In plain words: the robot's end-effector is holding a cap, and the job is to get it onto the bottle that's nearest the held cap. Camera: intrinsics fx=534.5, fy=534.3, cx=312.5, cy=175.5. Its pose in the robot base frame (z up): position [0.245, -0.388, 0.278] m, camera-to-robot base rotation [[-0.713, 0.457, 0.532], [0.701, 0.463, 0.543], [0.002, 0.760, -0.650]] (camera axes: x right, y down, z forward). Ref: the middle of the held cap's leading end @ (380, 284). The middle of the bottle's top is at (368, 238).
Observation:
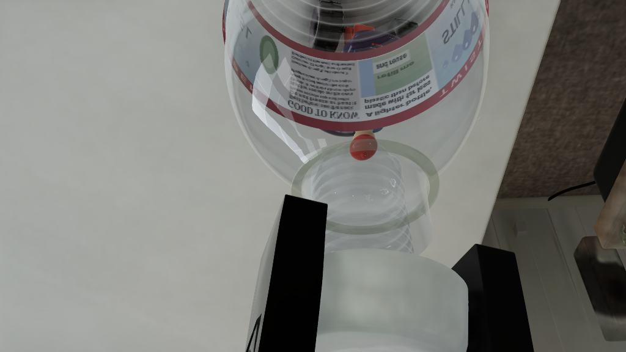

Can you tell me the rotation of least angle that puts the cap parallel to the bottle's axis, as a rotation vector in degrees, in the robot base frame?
[0, -11, 0]
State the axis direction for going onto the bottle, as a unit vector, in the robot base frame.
[0.00, 0.00, -1.00]
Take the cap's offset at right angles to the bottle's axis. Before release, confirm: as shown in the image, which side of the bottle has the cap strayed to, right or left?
Right
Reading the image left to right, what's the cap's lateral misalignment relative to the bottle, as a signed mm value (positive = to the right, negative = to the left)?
+1.3 mm
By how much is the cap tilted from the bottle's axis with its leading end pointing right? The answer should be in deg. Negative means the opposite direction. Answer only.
8
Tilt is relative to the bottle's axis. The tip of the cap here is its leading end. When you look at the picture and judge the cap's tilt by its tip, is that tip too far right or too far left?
The tip is too far right.
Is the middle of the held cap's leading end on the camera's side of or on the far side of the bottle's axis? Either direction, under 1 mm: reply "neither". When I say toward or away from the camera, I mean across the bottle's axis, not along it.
Far side
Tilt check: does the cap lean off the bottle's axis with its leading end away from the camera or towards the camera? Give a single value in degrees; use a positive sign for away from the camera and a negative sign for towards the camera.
-7
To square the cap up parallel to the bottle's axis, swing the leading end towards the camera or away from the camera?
Away
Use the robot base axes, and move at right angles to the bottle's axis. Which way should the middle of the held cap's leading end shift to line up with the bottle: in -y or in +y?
-y
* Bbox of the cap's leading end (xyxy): [297, 247, 467, 313]
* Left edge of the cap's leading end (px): (298, 278)
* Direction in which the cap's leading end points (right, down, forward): [0.13, -0.83, 0.54]
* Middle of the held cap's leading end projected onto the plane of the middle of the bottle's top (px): (376, 244)
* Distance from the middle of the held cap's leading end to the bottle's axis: 2.6 mm
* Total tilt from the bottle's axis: 11°
